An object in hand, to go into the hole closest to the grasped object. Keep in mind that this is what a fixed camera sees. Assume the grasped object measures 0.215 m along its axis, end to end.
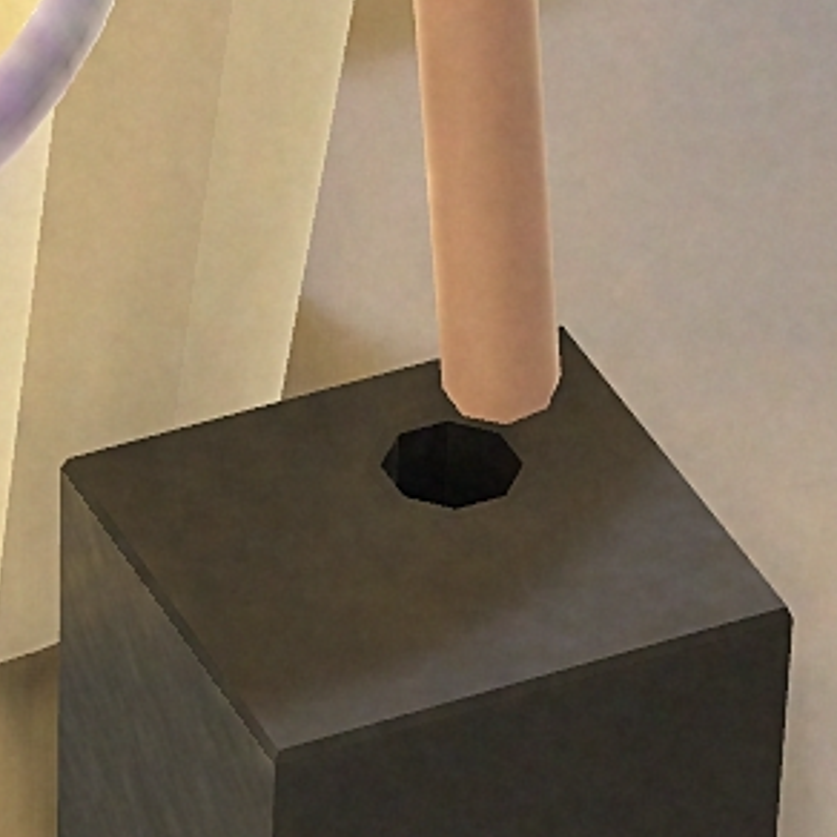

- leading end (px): [501, 386]
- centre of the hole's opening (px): [452, 464]
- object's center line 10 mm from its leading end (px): [491, 239]
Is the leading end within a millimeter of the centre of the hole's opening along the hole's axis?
no
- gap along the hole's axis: 10.0 mm
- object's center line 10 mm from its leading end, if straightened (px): [509, 220]
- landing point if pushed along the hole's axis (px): [494, 546]
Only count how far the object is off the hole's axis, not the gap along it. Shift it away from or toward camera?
Away
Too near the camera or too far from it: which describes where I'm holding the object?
Too near the camera.
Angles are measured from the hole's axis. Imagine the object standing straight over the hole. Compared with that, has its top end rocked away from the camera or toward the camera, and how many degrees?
Toward the camera, 8 degrees.
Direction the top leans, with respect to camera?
Toward the camera.
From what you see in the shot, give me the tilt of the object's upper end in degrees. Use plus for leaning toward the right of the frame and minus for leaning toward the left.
-5°
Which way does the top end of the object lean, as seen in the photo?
Left
